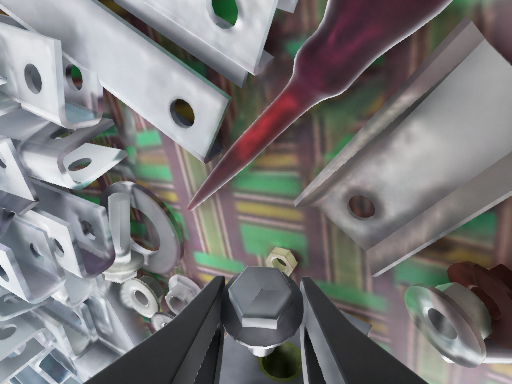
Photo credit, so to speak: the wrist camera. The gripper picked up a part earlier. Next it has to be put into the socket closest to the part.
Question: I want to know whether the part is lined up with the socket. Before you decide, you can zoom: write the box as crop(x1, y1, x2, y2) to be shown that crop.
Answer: crop(190, 224, 350, 384)
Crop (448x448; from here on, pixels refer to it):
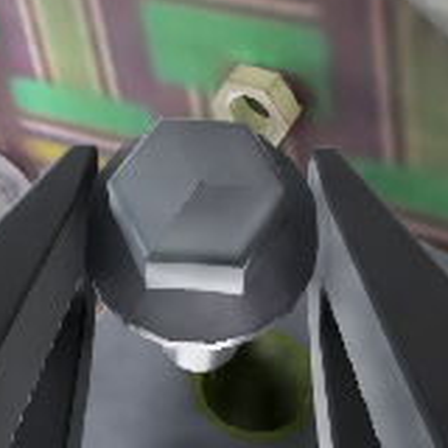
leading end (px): [200, 332]
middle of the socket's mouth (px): [254, 381]
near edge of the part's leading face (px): [198, 375]
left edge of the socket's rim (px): [200, 378]
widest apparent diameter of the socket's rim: 110 px
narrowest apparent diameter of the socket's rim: 95 px
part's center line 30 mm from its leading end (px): [199, 213]
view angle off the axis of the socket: 36°
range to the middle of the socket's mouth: 14.0 cm
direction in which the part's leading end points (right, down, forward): [0.01, 0.71, 0.71]
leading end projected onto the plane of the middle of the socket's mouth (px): [200, 379]
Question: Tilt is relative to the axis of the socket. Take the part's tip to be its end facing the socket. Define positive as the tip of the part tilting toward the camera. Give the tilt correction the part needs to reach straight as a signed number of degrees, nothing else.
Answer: 16
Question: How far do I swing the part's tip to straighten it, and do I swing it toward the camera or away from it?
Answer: 16°, toward the camera
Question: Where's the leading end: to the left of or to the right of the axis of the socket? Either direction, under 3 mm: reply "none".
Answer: left
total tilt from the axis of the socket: 16°
